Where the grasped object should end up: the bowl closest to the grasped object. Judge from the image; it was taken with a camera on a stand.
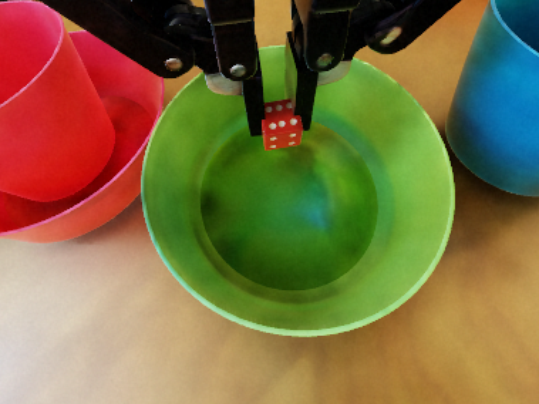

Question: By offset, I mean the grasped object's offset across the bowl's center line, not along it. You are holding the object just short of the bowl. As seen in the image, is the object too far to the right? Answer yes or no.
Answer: No
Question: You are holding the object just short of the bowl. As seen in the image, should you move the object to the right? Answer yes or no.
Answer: Yes
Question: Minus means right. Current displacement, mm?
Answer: 3.0 mm
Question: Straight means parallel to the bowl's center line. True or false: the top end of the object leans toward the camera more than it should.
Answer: True
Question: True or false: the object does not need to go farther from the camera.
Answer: True
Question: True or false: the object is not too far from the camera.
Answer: False
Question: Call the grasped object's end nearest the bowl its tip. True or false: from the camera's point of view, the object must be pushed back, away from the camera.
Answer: False
